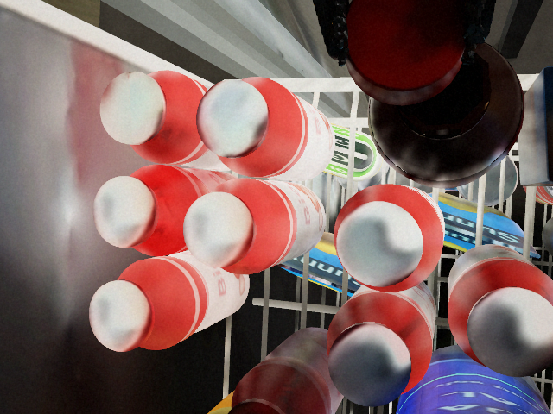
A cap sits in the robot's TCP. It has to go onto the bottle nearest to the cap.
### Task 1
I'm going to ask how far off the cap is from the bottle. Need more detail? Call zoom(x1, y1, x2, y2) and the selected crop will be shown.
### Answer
zoom(263, 0, 553, 290)
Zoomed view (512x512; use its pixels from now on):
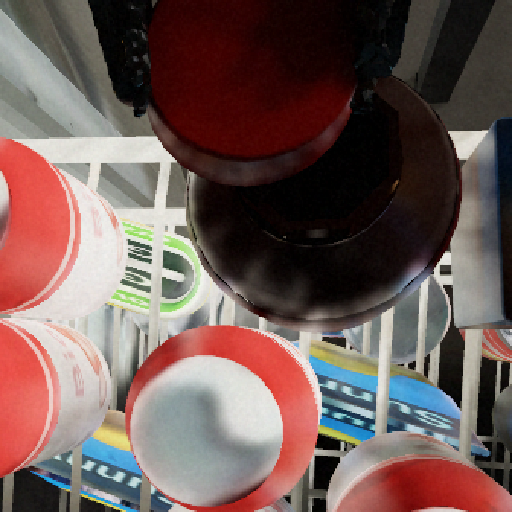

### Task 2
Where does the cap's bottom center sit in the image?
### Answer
(248, 80)

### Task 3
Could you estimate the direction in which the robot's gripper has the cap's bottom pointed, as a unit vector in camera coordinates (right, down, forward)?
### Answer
[0.22, -0.04, 0.98]

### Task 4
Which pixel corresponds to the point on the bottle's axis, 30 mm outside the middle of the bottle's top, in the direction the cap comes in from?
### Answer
(314, 104)

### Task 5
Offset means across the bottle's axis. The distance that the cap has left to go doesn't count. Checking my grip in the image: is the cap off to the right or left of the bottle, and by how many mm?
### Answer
Left, 9.6 mm

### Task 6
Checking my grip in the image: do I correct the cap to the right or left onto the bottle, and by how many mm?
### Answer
Right, 9.6 mm

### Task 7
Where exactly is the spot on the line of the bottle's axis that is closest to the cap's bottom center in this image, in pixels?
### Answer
(316, 147)

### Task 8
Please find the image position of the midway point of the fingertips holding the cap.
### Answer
(252, 98)

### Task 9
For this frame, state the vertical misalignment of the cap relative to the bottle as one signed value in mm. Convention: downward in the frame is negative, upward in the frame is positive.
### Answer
+10.4 mm

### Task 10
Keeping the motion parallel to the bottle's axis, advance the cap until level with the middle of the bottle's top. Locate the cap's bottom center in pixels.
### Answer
(251, 88)

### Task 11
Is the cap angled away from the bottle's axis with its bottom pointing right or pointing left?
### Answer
Left

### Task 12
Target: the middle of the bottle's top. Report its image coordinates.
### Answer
(316, 153)

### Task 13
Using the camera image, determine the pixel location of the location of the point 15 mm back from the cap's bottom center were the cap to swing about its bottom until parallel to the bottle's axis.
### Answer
(240, 50)
